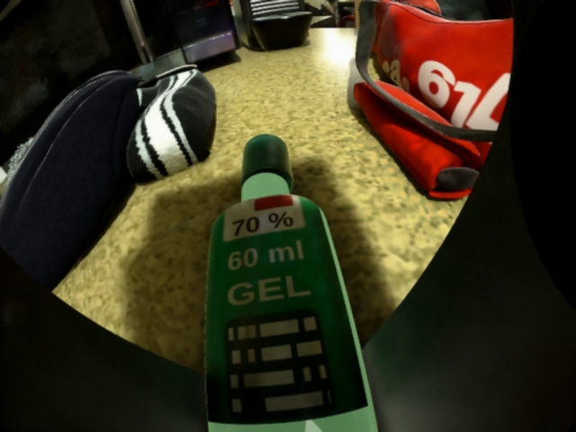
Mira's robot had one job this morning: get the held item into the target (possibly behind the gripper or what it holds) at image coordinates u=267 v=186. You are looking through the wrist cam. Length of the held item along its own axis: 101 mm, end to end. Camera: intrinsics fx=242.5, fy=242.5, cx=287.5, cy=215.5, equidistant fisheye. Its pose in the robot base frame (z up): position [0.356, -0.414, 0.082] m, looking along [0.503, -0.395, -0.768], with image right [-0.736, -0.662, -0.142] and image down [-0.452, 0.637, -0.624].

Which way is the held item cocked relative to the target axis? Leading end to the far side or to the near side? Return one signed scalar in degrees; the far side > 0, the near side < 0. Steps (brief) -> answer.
Leading end at (265, 191)
50 mm back along its center line: (277, 313)
If it were straight, that would be at (272, 316)
The difference has a component of 2.6 px to the near side
At about 0.98 px/mm, that's 2.6 / 0.98 = 2.7 mm
Its back end leans asin(2.7 / 50) = 3° that way, so its leading end points to the far side
So: 3
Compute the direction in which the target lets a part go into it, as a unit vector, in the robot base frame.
[0.73, -0.68, 0.01]
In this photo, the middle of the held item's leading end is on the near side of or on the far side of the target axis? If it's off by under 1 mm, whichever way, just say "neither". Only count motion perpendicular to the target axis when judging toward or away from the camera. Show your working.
Leading end at (265, 191), target at (267, 186)
Gap along the axis ≈ 4.8 mm
Pushed straight in, it lands at (264, 183)
Its miss has a component of 3.1 px to the near side
Scale that way ≈ 1.75 px/mm
Offset = 3.1 / 1.75 = 1.8 mm
So: near side
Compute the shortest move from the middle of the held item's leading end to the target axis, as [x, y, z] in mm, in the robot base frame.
[-0.4, -0.4, -1.9]
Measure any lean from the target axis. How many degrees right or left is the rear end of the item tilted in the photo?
2° right.
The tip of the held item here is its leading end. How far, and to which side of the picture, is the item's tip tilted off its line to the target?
2° to the left
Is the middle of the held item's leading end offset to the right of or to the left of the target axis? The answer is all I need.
left
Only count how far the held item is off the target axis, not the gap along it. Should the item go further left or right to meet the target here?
right
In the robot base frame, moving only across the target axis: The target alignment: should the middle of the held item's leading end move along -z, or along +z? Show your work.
Move right ≈ 0.9 mm, along [-0.67, -0.72, -0.18]
Move to the far side ≈ 1.8 mm, along [0.12, 0.12, -0.98]
z: 0.9 × -0.18 + 1.8 × -0.98 = -1.9 mm
So: -z
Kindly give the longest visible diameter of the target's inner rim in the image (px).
47
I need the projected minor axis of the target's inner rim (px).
34
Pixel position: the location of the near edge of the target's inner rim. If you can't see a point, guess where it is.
(266, 168)
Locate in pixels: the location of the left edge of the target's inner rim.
(243, 187)
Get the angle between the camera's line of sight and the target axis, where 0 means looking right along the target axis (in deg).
43
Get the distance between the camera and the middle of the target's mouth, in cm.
10.2 cm
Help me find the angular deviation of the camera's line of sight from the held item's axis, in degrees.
42
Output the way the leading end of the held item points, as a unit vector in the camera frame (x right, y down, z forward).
[-0.12, -0.73, 0.67]
